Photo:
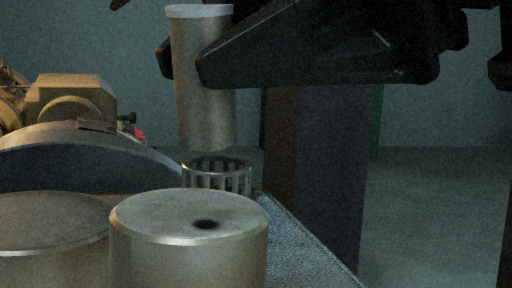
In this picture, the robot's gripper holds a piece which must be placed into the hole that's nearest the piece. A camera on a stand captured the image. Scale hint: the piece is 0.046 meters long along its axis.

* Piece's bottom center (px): (208, 143)
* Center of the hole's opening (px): (217, 163)
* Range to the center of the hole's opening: 21.0 cm
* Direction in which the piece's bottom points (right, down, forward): [0.04, 0.95, 0.30]
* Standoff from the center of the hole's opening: 8.7 mm
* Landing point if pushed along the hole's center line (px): (207, 168)

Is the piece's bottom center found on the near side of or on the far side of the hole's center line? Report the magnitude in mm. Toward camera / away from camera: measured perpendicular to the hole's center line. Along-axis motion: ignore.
6.3 mm to the near side

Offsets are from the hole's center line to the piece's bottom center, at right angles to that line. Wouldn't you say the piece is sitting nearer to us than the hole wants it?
Yes

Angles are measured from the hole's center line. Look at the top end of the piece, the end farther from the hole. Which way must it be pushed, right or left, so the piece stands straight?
Right

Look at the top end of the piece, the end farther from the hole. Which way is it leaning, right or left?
Left

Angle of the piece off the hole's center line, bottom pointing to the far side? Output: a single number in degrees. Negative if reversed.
4.8

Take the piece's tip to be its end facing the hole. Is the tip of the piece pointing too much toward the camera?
No
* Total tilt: 7.2°
